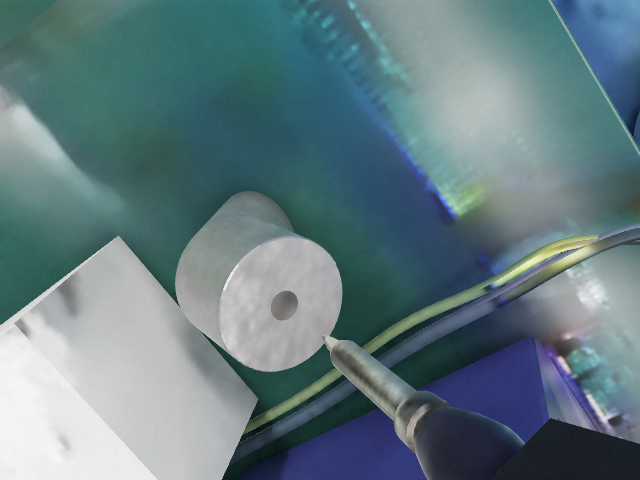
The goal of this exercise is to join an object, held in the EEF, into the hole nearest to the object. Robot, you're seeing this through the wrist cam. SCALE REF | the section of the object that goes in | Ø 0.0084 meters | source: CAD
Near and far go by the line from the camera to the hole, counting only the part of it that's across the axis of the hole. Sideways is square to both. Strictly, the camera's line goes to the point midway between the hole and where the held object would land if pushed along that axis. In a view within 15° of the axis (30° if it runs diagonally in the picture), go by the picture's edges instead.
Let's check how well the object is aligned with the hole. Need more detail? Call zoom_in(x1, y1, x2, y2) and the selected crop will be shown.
zoom_in(240, 240, 430, 430)
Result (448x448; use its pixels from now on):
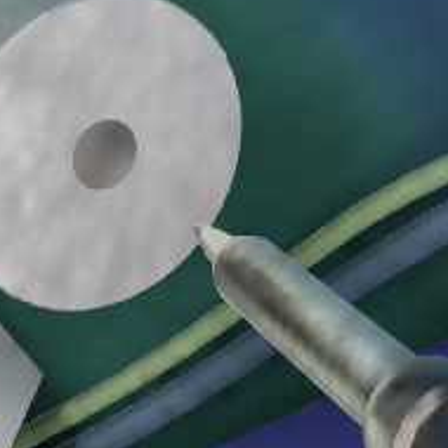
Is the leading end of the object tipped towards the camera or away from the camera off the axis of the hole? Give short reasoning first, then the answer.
If it were straight, the object would be seen about 39° from end-on
It's seen about 28° from end-on
Its back end leans 39 - 28 = 11° towards the camera, so its leading end points away from the camera
Answer: Away
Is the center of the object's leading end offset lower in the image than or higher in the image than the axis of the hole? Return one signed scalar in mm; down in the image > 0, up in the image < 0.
1.9
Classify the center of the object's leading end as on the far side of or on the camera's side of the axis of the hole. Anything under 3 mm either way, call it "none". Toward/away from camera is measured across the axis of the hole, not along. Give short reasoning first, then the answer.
Leading end at [194, 226], hole at [104, 154]
Gap along the axis ≈ 25.6 mm
Pushed straight in, it lands at [94, 165]
Its miss has a component of 3.2 px towards the camera
Scale that way ≈ 6.0 px/mm
Offset = 3.2 / 6.0 = 0.5 mm
Answer: none
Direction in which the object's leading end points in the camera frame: [-0.36, -0.18, 0.92]
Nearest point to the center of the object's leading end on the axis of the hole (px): [205, 214]
